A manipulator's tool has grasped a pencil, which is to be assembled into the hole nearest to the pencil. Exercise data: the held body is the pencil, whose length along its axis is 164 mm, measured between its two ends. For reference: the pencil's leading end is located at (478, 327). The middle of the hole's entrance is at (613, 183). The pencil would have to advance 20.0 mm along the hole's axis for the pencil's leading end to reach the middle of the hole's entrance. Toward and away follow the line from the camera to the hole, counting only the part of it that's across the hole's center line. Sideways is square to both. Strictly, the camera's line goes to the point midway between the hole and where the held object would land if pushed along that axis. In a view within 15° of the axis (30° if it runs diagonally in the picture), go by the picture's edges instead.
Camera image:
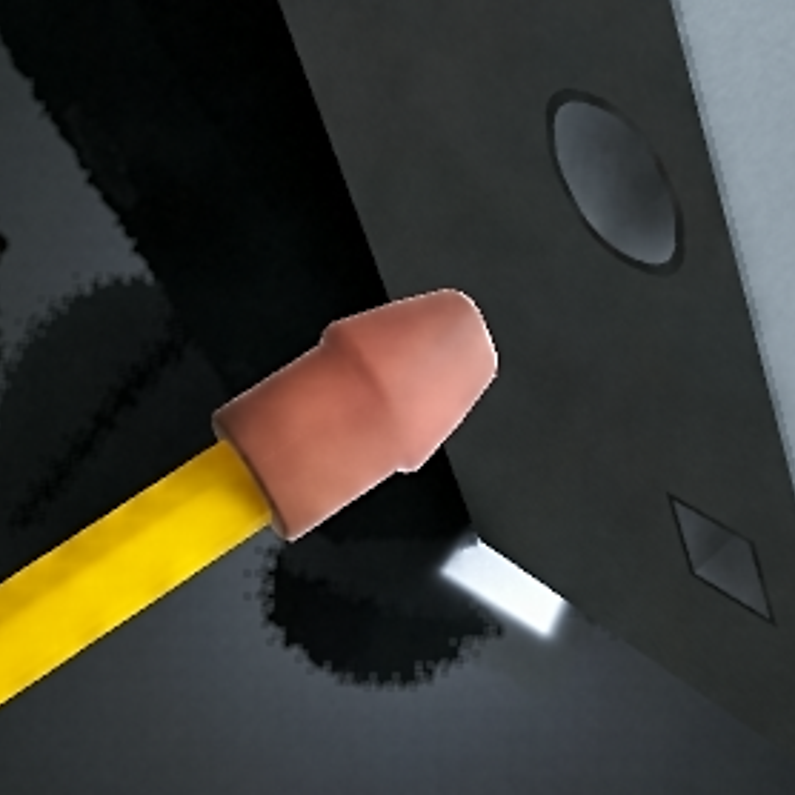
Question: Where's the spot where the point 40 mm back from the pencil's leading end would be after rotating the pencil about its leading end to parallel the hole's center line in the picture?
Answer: (67, 637)
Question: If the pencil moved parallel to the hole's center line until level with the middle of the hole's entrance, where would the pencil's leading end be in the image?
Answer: (645, 200)
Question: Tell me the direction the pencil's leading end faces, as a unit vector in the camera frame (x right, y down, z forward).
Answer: [0.82, -0.48, 0.32]
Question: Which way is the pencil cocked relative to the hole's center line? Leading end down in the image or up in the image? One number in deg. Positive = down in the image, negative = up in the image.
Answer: +3.3
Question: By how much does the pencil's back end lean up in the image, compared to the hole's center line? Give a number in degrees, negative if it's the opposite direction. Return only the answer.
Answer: +3.3
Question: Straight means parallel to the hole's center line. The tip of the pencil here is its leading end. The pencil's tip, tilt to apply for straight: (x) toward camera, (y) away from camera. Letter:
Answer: y
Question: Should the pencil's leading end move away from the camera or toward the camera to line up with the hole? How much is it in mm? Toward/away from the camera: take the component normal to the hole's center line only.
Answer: Away, 3 mm
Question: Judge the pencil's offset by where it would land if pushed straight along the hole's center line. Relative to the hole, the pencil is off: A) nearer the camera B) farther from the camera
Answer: A
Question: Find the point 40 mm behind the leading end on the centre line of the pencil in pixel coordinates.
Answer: (47, 612)
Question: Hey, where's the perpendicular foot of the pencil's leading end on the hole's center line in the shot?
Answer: (447, 306)
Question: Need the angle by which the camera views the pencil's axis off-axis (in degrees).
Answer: 74.6 deg
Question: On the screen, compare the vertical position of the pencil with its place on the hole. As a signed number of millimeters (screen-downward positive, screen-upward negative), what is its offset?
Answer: +3 mm
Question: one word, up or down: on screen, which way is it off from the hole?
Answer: down
